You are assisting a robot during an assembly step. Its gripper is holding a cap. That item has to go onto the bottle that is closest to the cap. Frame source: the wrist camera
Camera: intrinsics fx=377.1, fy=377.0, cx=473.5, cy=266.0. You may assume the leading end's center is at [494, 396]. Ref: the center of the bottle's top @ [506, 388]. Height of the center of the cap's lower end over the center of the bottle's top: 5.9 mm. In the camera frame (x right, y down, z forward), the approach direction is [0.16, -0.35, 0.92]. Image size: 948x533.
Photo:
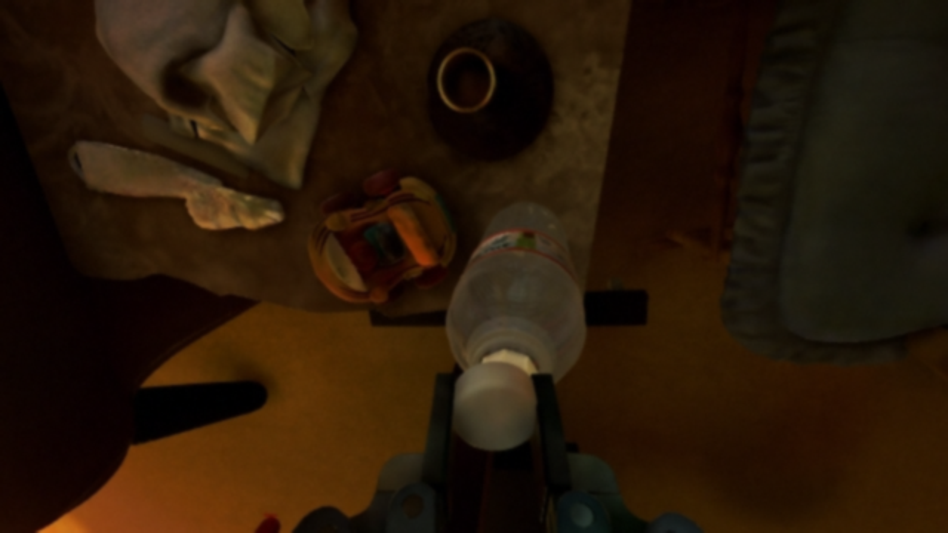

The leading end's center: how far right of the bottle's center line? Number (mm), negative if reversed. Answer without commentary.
-3.6
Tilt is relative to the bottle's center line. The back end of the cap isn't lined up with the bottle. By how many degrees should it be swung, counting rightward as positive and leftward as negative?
-8°
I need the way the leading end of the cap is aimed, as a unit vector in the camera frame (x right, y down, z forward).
[0.02, -0.37, 0.93]
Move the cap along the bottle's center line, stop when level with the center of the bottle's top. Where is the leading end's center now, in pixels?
[496, 384]
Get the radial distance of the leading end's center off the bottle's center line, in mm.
3.7
